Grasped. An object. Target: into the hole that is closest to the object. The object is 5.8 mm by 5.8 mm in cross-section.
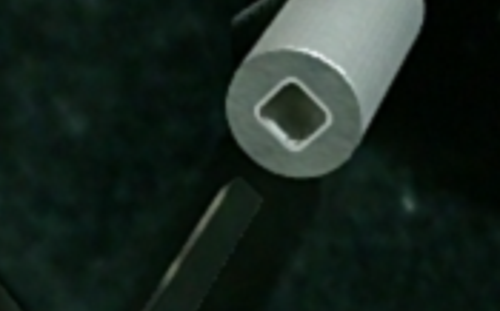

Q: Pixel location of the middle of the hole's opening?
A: (293, 114)

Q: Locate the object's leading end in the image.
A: (242, 194)

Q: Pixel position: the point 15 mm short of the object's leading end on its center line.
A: (213, 239)

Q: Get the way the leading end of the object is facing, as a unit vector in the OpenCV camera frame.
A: [0.30, -0.54, 0.79]

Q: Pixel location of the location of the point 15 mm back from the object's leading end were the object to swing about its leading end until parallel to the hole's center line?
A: (212, 240)

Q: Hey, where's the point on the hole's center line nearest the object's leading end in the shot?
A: (231, 211)

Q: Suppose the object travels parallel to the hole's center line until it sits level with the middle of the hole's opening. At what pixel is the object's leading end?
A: (302, 99)

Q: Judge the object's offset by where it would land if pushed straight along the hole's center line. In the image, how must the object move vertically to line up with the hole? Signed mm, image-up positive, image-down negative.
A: -3.3 mm

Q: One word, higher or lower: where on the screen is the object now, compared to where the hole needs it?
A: higher

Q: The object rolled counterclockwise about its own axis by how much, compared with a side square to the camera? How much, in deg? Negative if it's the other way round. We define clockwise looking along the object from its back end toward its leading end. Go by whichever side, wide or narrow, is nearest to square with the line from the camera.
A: -15

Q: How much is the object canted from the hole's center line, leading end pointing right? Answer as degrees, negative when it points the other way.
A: -1
